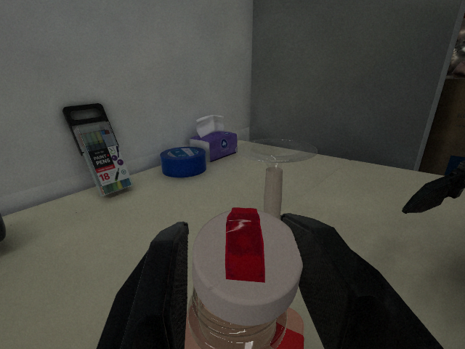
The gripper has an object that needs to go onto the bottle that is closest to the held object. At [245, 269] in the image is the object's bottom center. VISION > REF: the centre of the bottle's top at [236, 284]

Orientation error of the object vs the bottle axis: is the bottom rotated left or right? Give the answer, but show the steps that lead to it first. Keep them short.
Bottom at [245, 269]
10 mm back along its center line: [246, 255]
If it were straight, that would be at [245, 248]
The difference has a component of 1.3 px right
At about 2.77 px/mm, that's 1.3 / 2.77 = 0.5 mm
Its upper end leans asin(0.5 / 10) = 3° that way, so its bottom points left
Answer: Left
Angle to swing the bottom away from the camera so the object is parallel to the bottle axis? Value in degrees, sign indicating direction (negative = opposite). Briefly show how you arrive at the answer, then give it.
Bottom at [245, 269]
10 mm back along its center line: [246, 255]
If it were straight, that would be at [245, 248]
The difference has a component of 5.8 px closer to the camera
At about 1.77 px/mm, that's 5.8 / 1.77 = 3.3 mm
Its upper end leans asin(3.3 / 10) = 19° that way, so its bottom points farther from the camera
Answer: -19
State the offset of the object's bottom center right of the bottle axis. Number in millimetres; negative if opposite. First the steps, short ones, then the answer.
Bottom at [245, 269], bottle at [236, 284]
Gap along the axis ≈ 8.4 mm
Pushed straight on, it lands at [244, 285]
Its miss has a component of 8.2 px right
Scale that way ≈ 2.52 px/mm
Offset = 8.2 / 2.52 = 3.3 mm
Answer: 3.3
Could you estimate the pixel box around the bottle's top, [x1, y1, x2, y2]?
[192, 255, 282, 323]
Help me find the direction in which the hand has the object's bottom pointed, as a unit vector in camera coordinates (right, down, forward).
[0.01, 0.73, 0.68]
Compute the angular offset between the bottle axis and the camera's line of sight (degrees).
45°
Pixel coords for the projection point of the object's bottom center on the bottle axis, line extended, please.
[236, 268]
